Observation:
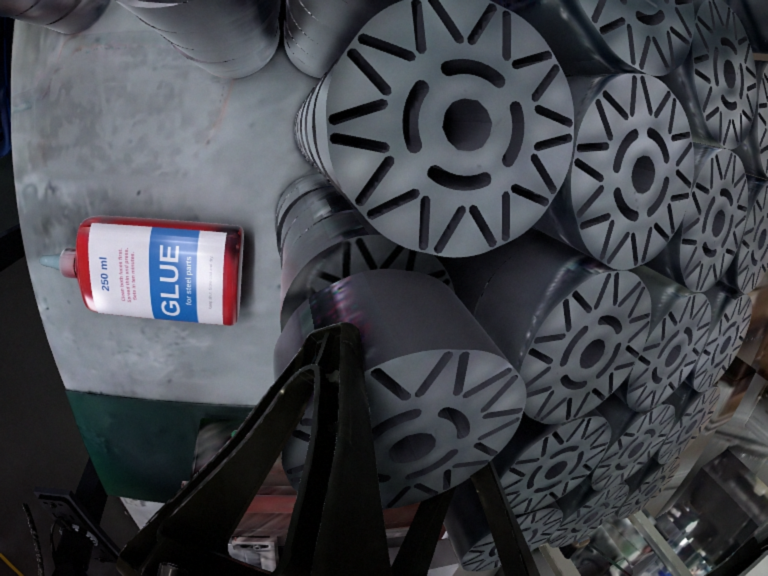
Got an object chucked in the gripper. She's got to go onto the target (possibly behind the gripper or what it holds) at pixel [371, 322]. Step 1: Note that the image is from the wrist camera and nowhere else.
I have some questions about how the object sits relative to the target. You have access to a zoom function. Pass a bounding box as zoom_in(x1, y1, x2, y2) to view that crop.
zoom_in(220, 200, 540, 520)
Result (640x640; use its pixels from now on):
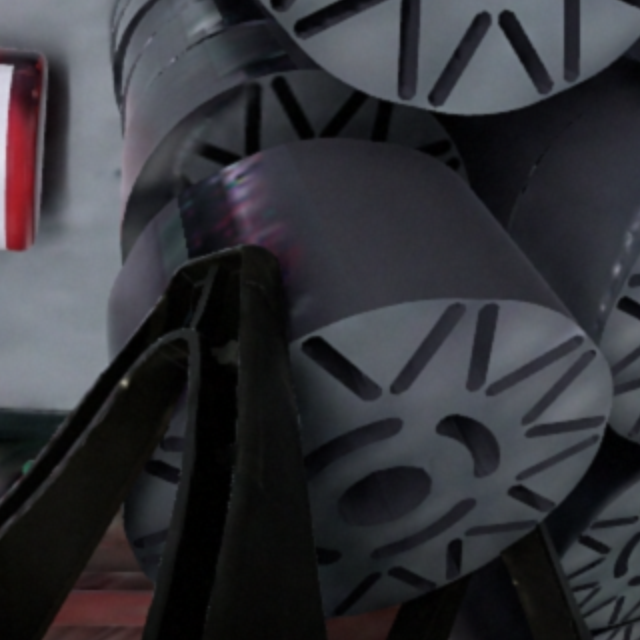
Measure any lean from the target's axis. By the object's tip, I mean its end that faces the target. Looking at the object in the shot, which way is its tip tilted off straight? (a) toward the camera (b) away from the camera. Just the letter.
a
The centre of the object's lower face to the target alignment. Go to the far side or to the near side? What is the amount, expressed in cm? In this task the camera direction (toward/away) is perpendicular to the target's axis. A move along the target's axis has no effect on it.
0.2 cm to the near side
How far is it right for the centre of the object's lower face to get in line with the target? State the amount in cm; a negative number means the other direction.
0.4
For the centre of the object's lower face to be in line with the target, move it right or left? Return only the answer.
right
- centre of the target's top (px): (303, 245)
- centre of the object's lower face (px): (313, 321)
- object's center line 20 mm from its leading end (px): (345, 399)
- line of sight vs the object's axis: 44°
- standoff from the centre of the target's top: 2.2 cm
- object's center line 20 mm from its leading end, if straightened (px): (341, 389)
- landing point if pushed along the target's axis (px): (290, 261)
